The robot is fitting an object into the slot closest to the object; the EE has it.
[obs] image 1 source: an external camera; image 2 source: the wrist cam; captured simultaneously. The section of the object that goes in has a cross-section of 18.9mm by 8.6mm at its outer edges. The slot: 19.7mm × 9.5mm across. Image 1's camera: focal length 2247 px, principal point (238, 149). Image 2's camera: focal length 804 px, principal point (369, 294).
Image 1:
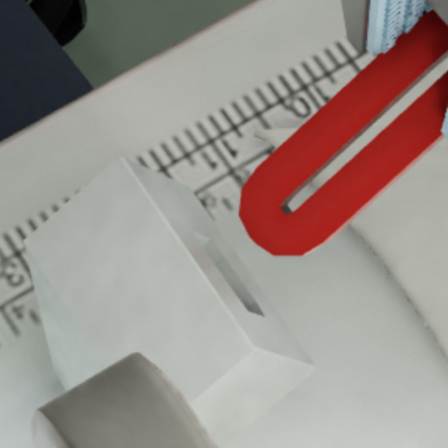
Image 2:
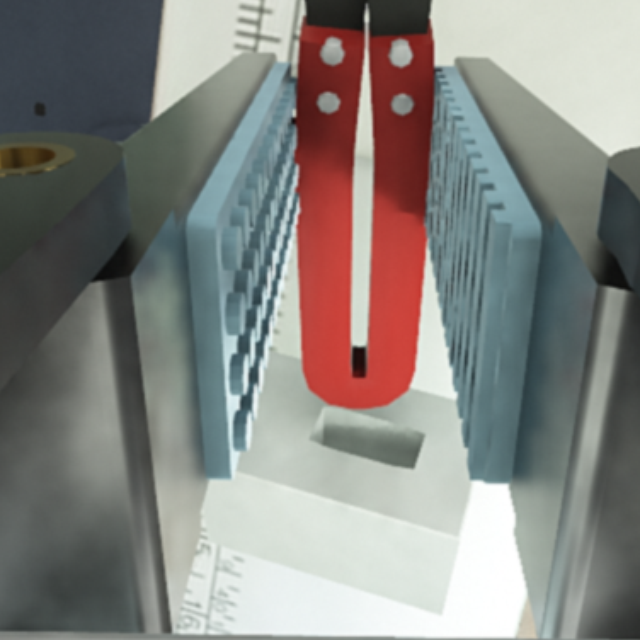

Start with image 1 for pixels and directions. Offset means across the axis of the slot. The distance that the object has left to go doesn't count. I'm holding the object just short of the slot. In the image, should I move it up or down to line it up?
down

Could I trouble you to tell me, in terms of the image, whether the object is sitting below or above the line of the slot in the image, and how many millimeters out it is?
Above, 1.8 mm

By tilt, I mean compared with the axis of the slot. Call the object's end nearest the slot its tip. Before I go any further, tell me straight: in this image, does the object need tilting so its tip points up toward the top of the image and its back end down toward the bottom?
Yes

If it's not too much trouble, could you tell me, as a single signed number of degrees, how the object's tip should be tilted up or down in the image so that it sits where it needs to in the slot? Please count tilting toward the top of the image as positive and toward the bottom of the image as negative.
+2°

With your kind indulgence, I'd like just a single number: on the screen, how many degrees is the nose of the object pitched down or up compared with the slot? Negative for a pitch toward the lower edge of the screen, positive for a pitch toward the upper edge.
-2°

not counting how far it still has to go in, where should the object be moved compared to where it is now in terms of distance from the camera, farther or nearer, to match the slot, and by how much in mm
nearer, 3.8 mm

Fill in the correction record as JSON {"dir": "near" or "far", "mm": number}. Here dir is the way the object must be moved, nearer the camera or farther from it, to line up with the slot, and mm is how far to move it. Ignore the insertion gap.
{"dir": "near", "mm": 3.8}
